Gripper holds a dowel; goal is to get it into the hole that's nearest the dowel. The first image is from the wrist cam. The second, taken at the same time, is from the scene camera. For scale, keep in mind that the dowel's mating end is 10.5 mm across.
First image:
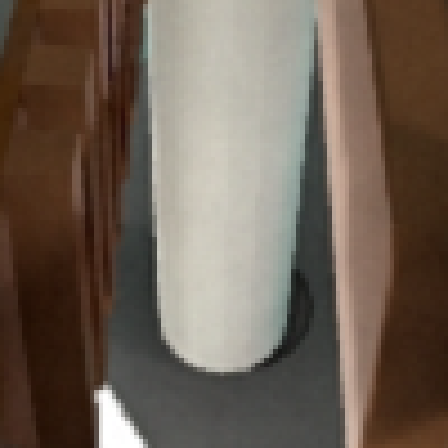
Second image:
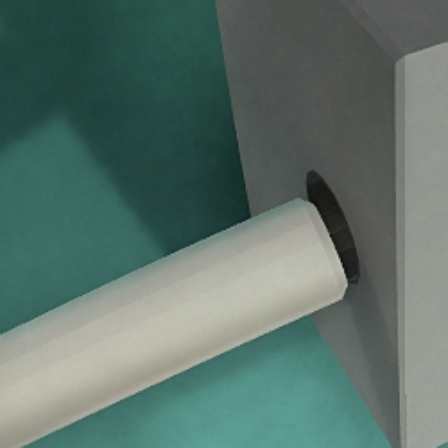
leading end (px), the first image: (223, 324)
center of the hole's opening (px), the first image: (242, 305)
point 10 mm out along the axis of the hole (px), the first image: (245, 260)
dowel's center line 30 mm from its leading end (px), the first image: (229, 101)
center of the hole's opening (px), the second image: (331, 227)
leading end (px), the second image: (329, 244)
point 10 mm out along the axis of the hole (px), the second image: (239, 266)
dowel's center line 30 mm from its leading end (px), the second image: (48, 372)
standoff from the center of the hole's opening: 2 mm
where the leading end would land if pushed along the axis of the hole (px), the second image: (343, 238)
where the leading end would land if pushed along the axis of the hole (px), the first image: (222, 330)

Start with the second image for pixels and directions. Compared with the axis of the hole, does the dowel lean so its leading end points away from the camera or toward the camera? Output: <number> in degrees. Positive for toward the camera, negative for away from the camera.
9.4

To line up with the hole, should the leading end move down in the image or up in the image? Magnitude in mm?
up, 1 mm

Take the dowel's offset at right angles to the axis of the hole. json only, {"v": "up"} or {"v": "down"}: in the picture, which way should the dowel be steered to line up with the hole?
{"v": "up"}

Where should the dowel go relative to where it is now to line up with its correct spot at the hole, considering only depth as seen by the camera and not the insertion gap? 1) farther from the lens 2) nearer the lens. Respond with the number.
1

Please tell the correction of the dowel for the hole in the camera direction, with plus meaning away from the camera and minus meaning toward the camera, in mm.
+3 mm

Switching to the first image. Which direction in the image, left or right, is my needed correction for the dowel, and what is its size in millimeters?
Right, 2 mm

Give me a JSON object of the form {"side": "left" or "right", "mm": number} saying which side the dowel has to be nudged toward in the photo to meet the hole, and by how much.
{"side": "right", "mm": 2}
